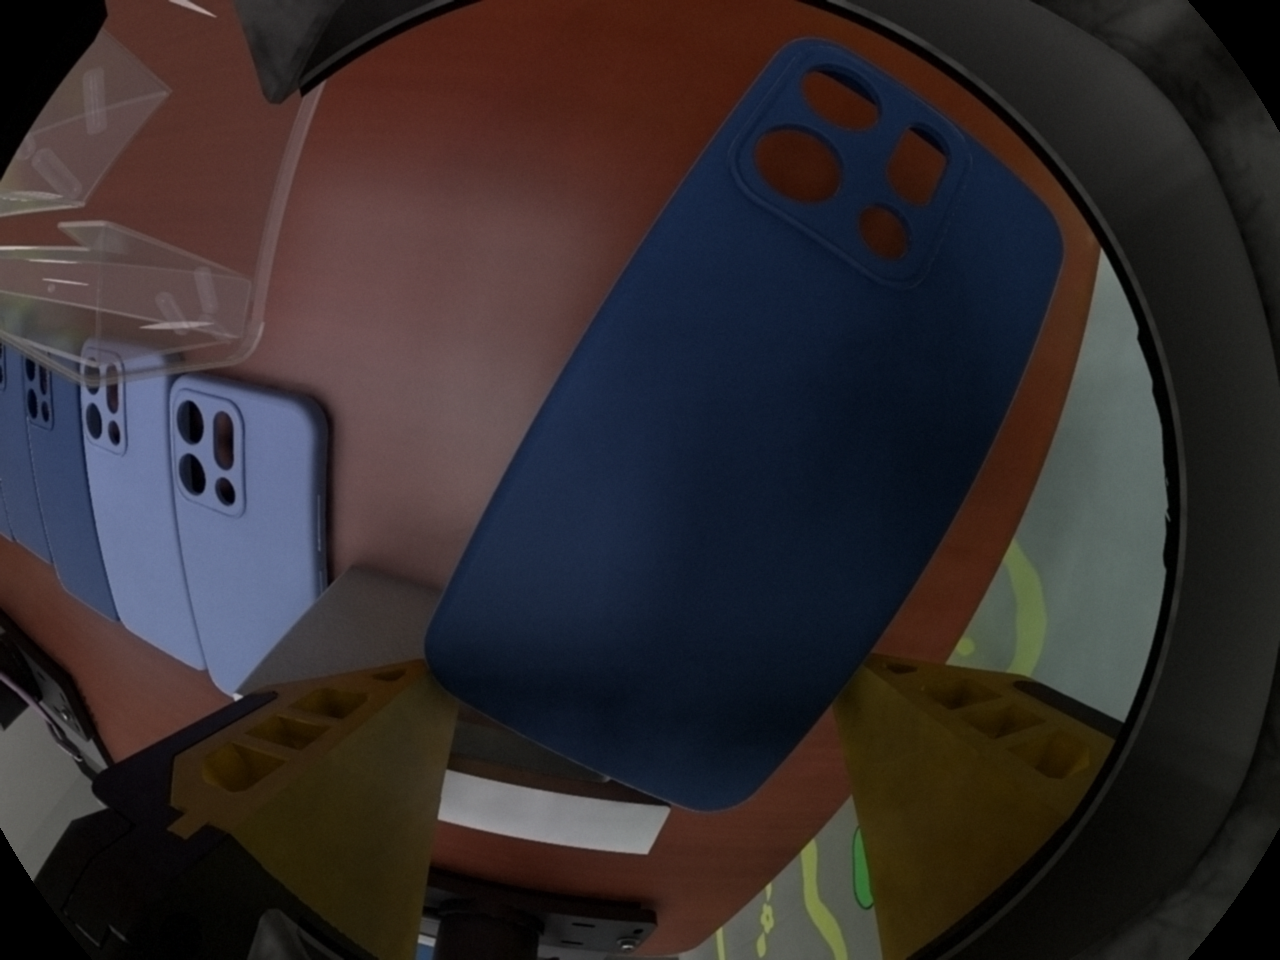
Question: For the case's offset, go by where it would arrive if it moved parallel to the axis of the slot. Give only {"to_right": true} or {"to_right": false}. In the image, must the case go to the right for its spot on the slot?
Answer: {"to_right": false}

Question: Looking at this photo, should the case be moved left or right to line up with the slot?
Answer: It should be moved left.

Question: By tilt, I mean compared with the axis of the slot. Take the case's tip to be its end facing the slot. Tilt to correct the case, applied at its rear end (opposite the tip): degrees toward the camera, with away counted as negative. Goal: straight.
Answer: 7°

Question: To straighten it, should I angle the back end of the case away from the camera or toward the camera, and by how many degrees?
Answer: Toward the camera, 7 degrees

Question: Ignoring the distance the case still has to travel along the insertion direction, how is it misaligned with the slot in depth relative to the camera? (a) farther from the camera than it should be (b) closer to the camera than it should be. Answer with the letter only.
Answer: b

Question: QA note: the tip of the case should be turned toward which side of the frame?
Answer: Right

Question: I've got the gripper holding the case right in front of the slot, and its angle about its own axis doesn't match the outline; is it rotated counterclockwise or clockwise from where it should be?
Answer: It's rotated 6° clockwise from where it should be.
